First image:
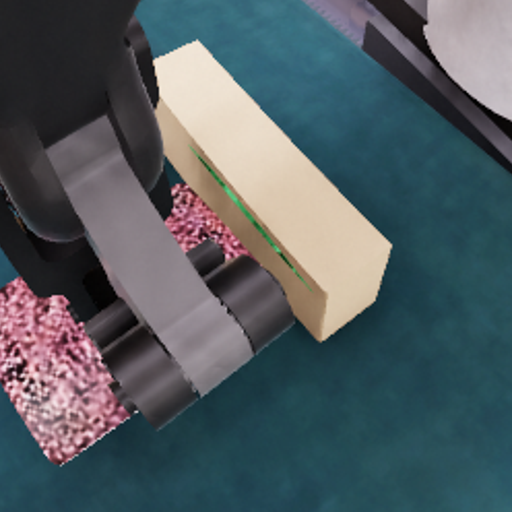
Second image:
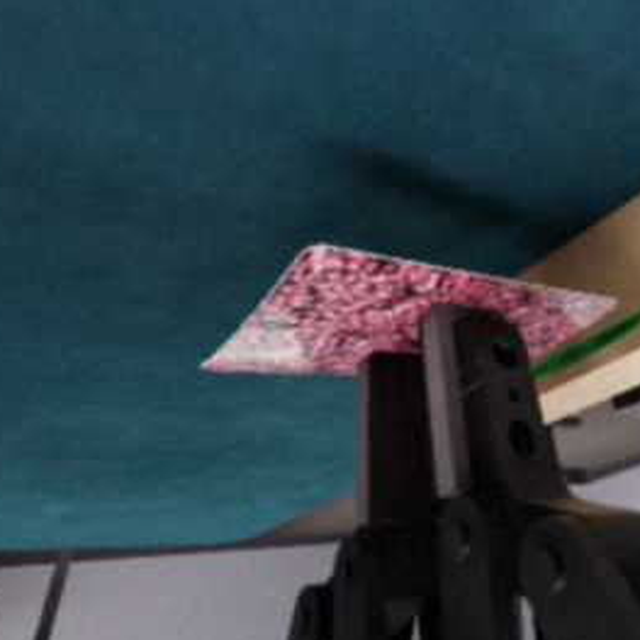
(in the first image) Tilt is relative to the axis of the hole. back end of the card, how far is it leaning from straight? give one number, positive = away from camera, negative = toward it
-6°

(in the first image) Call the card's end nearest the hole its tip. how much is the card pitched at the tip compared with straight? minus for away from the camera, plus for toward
-6°

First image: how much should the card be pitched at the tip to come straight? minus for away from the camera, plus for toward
+6°

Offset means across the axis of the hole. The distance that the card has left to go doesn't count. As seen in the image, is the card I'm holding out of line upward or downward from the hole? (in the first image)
downward

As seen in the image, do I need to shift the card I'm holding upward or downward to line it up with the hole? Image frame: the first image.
upward

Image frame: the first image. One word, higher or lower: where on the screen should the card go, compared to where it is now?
higher
